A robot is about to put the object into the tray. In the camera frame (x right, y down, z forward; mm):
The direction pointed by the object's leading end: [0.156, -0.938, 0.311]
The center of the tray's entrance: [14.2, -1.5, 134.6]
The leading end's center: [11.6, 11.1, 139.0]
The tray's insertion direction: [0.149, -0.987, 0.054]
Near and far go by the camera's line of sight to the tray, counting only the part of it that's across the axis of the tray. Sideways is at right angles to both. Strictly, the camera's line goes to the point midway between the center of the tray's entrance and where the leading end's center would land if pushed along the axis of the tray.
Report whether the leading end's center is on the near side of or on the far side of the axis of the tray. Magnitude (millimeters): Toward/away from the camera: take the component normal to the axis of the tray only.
Far side, 5.0 mm
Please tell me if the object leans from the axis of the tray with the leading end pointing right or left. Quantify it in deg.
Left, 1°
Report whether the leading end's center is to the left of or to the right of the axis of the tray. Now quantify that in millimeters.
Left, 1.2 mm
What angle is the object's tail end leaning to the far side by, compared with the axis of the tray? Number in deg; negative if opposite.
-15
